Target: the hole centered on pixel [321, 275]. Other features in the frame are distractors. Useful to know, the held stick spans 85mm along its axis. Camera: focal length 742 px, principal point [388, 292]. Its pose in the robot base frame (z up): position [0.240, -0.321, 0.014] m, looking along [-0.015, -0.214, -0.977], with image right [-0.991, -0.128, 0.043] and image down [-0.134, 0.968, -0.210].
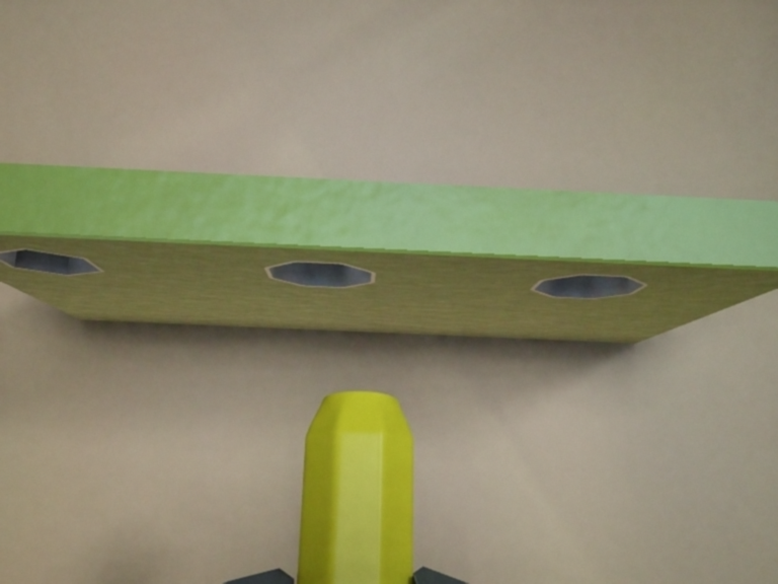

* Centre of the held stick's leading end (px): [360, 399]
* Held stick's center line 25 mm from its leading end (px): [355, 558]
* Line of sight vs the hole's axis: 77°
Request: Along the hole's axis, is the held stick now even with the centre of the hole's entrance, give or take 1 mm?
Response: No
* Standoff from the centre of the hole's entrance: 28.1 mm
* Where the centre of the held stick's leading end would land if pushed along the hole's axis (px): [367, 237]
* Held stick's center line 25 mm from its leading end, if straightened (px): [353, 556]
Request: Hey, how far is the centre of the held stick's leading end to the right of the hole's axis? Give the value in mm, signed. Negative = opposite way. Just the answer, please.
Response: 8.6
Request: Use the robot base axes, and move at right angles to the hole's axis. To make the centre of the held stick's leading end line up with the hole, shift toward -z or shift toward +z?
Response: -z
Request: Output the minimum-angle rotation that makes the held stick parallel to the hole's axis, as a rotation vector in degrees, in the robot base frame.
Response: [-10, -1, -1]
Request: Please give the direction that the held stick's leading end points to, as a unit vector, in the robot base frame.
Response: [0.10, -0.98, -0.17]
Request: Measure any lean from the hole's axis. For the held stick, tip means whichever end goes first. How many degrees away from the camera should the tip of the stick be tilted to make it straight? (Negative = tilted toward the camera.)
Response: -10°
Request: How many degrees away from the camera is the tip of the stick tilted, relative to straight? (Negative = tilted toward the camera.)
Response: 10°
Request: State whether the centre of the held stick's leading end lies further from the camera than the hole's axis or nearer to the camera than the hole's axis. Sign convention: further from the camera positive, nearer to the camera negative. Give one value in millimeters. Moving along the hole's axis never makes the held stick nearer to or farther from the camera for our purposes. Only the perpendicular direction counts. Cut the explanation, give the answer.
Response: -31.1
